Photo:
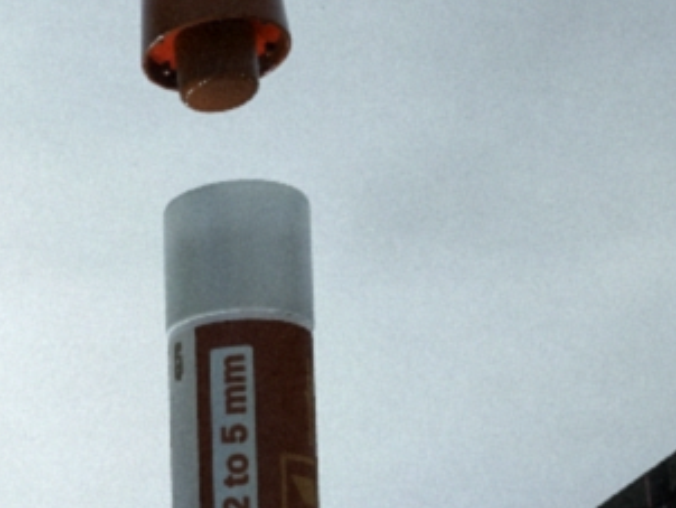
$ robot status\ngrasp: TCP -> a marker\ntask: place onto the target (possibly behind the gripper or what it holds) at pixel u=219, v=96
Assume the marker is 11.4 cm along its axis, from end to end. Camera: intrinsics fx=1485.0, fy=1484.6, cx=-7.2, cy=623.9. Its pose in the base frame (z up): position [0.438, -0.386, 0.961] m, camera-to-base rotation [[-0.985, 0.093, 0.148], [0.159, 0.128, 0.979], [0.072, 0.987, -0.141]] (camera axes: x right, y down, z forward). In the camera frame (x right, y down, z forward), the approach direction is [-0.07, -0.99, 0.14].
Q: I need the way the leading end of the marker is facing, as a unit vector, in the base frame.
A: [-0.07, 0.00, -1.00]
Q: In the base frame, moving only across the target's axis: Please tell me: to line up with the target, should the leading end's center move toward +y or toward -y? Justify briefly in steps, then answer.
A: Move to the right ≈ -0.6 mm, along [-1.00, -0.04, 0.00]
Move further from the camera ≈ 3.6 mm, along [-0.04, 1.00, 0.00]
y: -0.6 × -0.04 + 3.6 × 1.0 = 3.6 mm
Final answer: +y
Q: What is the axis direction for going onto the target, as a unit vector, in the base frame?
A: [0.00, 0.00, -1.00]
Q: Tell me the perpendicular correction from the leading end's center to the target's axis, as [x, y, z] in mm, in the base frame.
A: [0.4, 3.6, 0.0]
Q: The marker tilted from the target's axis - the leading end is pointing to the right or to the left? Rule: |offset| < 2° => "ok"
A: right
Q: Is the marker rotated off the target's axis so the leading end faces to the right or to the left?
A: right
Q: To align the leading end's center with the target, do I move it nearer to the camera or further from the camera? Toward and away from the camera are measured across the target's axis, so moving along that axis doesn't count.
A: further
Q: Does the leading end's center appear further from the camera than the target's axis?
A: no
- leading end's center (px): (235, 209)
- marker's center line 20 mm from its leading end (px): (240, 367)
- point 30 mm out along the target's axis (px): (242, 323)
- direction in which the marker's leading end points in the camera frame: [-0.01, -0.99, 0.13]
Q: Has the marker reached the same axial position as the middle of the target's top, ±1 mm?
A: no
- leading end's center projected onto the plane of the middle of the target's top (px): (222, 81)
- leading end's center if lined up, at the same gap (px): (232, 221)
